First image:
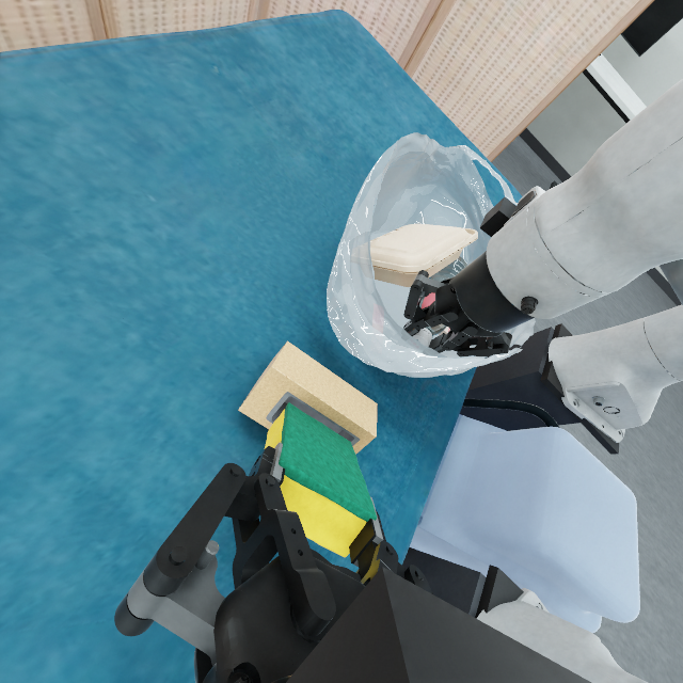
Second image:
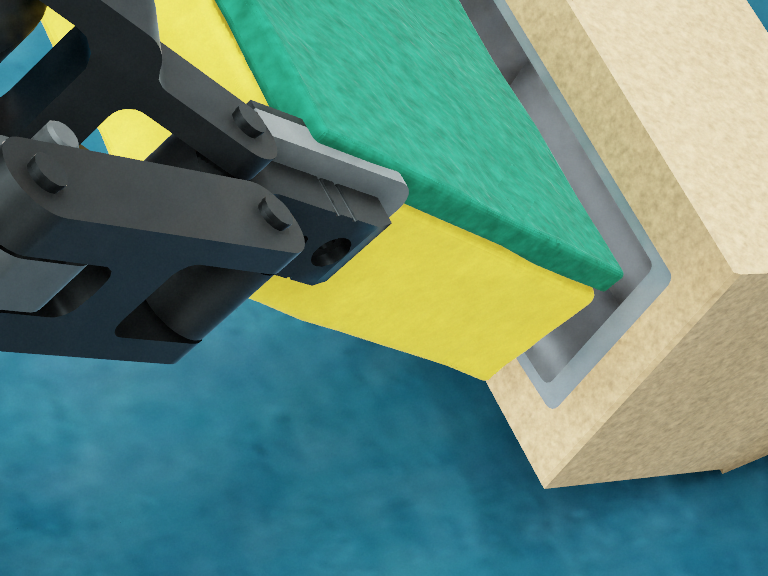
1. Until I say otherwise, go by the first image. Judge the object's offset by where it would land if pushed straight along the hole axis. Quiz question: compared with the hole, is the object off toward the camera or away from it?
Away from it

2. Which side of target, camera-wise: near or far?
Far.

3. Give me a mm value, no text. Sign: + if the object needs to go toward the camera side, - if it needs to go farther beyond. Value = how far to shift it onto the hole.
1.6

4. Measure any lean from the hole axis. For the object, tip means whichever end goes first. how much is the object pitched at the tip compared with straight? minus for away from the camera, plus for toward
-21°

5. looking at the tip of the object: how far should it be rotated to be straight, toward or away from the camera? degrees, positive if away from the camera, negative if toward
-21°

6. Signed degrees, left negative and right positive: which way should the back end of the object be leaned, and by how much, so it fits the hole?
-9°

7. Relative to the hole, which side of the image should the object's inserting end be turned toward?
Right
